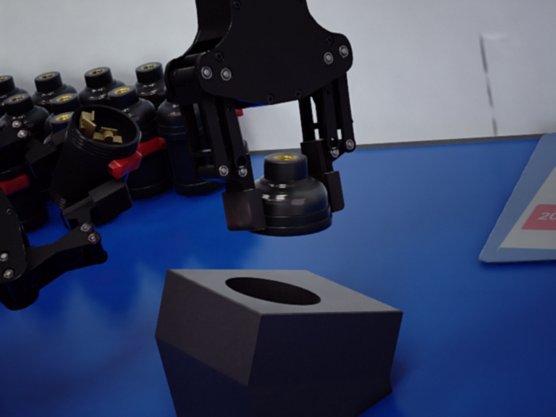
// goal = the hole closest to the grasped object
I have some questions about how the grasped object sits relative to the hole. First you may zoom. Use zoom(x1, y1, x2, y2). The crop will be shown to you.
zoom(150, 90, 400, 340)
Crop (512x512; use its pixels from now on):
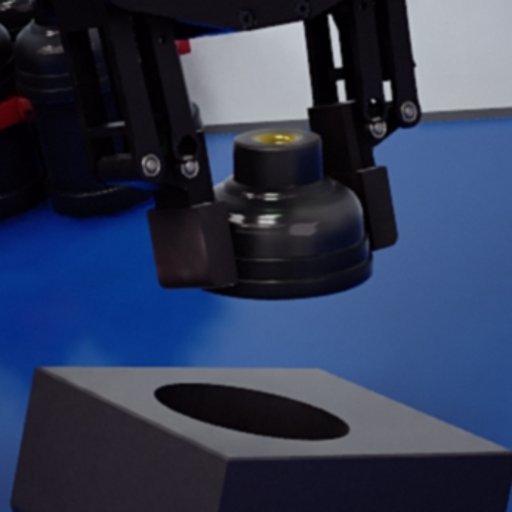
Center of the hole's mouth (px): (252, 411)

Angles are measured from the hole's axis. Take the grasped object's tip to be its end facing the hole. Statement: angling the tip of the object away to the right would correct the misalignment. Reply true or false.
false

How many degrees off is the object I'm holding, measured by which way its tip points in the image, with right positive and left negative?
11.8°
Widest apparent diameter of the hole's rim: 199 px
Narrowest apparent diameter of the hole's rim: 43 px

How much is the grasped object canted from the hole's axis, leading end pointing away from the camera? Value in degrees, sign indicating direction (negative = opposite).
6.2

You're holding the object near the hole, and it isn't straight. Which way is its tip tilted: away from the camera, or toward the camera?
away
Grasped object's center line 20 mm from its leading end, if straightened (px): (297, 187)
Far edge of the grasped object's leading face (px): (282, 250)
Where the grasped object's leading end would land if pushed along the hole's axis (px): (253, 410)
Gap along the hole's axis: 31 mm

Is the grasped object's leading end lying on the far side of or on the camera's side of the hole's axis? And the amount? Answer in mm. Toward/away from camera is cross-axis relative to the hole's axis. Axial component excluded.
Far side, 1 mm
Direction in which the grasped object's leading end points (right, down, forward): [0.02, 0.97, 0.26]
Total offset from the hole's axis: 1 mm
